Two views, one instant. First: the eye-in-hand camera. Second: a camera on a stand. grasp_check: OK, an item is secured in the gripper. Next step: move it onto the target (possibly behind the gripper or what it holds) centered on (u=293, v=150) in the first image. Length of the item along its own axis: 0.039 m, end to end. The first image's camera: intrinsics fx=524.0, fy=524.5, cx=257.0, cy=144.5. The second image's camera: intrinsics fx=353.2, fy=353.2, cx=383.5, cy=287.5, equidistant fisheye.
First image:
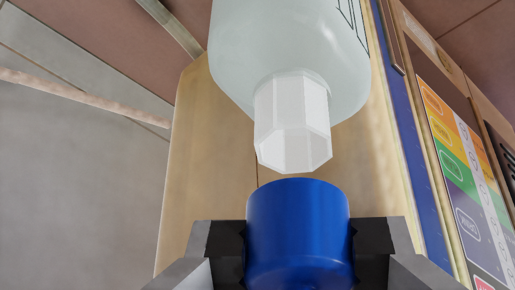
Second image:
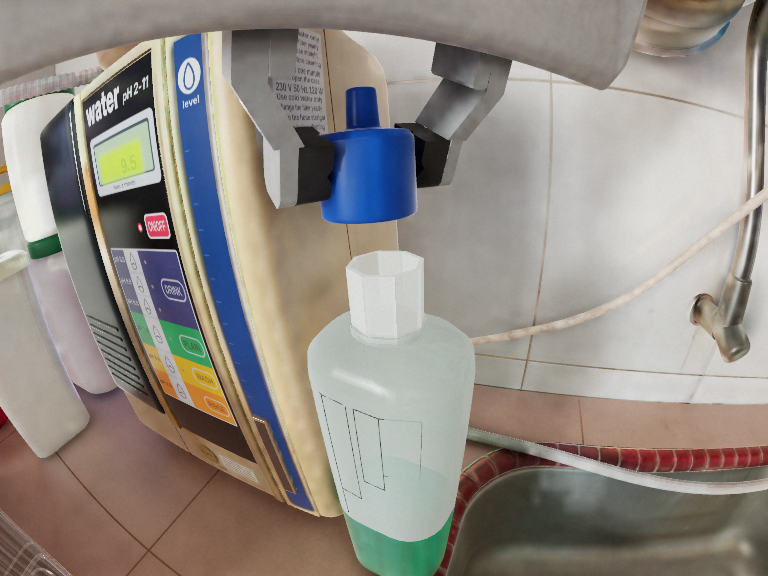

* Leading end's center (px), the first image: [296, 204]
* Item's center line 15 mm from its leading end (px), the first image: [298, 252]
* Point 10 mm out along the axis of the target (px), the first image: [294, 178]
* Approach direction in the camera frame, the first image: [0.02, -0.77, 0.64]
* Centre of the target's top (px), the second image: [385, 262]
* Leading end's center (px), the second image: [369, 213]
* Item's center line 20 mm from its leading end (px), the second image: [364, 148]
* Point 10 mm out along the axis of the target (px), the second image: [383, 230]
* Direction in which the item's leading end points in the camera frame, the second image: [0.06, 0.92, 0.39]
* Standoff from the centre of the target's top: 13.7 mm
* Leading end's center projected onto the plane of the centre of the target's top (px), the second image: [372, 256]
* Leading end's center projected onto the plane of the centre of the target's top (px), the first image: [295, 166]

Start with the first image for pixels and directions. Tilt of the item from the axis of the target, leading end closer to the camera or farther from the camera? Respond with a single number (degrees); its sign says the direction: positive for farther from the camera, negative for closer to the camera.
-1.4

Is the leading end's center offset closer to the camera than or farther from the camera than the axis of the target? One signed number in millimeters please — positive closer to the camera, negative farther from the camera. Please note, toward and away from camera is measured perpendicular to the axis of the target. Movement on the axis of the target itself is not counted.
-7.7

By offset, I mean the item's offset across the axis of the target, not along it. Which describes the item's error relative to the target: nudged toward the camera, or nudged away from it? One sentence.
It's nudged away from the camera.

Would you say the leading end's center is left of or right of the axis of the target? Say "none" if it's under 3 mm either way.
none

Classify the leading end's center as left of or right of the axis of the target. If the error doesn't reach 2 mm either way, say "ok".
ok

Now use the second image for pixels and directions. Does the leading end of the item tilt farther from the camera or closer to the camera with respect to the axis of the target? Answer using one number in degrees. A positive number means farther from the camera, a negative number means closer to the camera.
-1.3

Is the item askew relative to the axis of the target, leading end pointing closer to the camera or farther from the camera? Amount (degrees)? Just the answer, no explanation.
1.3 deg closer

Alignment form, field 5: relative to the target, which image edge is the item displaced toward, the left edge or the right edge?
Left edge

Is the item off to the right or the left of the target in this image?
The left
